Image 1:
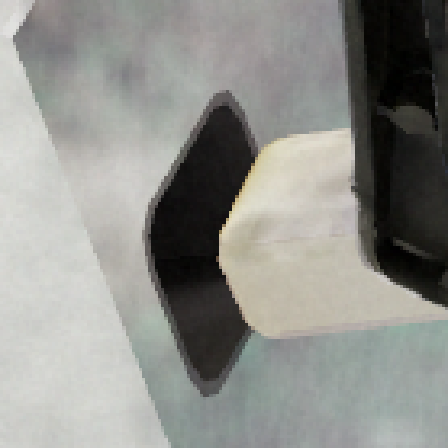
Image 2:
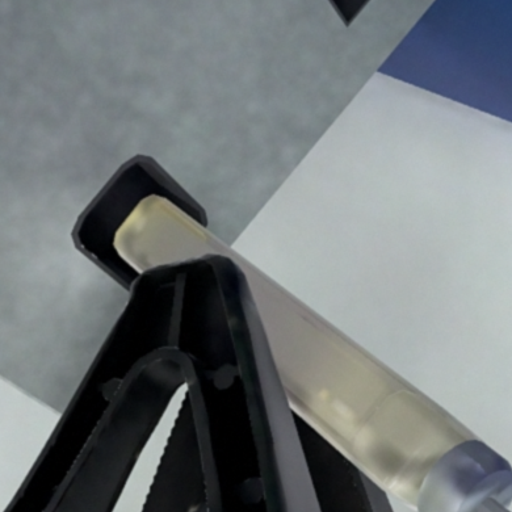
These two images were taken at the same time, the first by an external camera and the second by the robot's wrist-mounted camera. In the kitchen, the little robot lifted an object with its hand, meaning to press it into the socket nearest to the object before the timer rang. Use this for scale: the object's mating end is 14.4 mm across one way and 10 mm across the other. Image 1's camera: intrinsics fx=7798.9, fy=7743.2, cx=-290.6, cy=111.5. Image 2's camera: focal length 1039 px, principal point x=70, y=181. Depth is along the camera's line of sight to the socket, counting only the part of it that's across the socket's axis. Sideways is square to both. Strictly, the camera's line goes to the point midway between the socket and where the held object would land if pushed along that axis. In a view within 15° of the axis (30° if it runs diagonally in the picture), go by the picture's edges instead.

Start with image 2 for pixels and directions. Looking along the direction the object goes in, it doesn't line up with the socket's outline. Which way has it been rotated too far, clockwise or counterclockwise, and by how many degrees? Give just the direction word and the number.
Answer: counterclockwise 4
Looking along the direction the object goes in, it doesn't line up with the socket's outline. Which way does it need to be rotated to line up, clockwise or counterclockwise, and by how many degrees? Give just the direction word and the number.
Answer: clockwise 4
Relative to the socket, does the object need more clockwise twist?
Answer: Yes.
